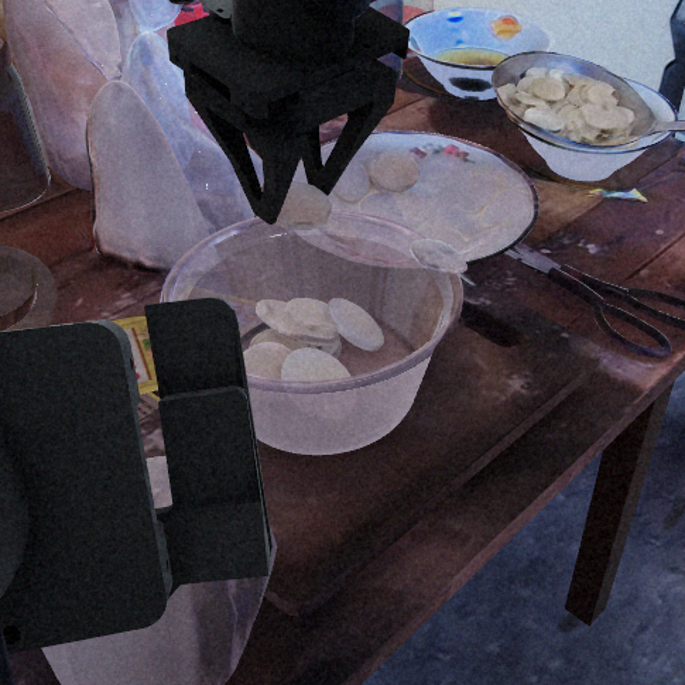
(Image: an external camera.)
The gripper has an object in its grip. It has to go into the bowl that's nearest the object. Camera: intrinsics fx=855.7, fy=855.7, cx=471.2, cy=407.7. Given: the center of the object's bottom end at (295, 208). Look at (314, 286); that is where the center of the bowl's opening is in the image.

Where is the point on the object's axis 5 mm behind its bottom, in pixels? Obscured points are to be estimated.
(295, 201)
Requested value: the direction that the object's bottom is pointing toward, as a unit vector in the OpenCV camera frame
[-0.23, 0.62, 0.75]
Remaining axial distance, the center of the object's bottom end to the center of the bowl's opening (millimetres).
49.6 mm
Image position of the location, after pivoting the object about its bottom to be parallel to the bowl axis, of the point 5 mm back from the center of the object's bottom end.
(294, 200)
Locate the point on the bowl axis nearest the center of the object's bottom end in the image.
(308, 214)
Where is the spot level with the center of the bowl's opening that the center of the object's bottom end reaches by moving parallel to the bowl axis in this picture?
(301, 280)
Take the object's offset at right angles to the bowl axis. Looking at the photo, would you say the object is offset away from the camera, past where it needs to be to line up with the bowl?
Yes
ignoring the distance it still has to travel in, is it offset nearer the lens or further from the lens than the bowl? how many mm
further from the lens, 7.3 mm
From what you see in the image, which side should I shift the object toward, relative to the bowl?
The right
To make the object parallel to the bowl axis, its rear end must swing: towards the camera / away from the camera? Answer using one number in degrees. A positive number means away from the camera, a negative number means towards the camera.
7.9
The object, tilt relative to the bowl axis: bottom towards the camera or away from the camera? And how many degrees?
Away, 7.9°
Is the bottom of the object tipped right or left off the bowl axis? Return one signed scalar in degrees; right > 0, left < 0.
-8.3
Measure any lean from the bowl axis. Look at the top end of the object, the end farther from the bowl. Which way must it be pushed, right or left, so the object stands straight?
Left
